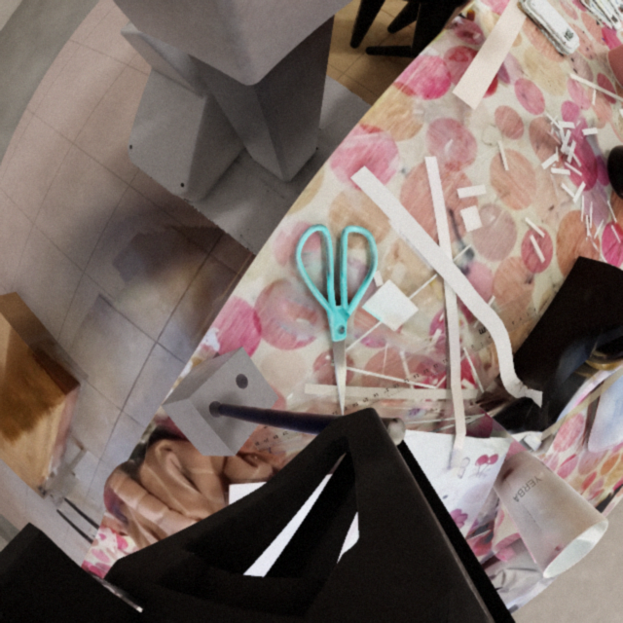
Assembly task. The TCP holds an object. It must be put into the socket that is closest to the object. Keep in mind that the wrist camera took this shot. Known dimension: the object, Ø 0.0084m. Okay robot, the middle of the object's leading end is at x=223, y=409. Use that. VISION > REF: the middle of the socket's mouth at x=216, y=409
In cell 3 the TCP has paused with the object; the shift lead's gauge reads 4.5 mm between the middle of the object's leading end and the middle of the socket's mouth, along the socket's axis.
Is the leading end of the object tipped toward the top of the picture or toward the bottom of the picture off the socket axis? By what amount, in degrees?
8 degrees up
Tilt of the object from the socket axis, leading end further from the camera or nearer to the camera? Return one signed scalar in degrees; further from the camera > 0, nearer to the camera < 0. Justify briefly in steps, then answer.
Leading end at x=223, y=409
50 mm back along its center line: x=259, y=415
If it were straight, that would be at x=277, y=398
The difference has a component of 19.2 px nearer to the camera
At about 1.44 px/mm, that's 19.2 / 1.44 = 13.3 mm
Its back end leans asin(13.3 / 50) = 15° that way, so its leading end points further from the camera
Final answer: +15
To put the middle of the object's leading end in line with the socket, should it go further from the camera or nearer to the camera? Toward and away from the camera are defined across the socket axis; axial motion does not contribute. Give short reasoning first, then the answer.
Leading end at x=223, y=409, socket at x=216, y=409
Gap along the axis ≈ 4.5 mm
Pushed straight in, it lands at x=220, y=410
Its miss has a component of 3.5 px further from the camera
Scale that way ≈ 1.27 px/mm
Offset = 3.5 / 1.27 = 2.8 mm
Final answer: nearer
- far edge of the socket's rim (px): x=223, y=407
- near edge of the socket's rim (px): x=209, y=410
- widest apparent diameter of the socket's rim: 17 px
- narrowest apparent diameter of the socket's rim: 14 px
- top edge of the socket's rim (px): x=214, y=400
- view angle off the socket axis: 33 degrees
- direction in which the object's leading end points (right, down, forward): [-0.59, 0.21, 0.78]
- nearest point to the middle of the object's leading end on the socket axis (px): x=220, y=408
